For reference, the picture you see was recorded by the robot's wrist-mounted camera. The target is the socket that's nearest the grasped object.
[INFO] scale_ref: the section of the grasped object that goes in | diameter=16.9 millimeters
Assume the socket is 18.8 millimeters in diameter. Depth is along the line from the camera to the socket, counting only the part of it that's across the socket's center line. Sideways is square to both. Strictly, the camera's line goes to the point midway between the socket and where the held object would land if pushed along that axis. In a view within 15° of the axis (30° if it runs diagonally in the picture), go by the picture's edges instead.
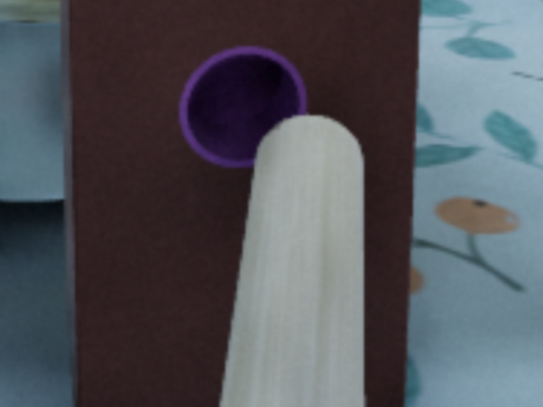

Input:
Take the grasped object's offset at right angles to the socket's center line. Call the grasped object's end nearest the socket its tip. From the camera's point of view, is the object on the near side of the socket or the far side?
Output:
The far side.

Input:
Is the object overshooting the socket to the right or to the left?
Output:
right

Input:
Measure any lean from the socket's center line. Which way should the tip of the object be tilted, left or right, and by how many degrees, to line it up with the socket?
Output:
Left, 14 degrees
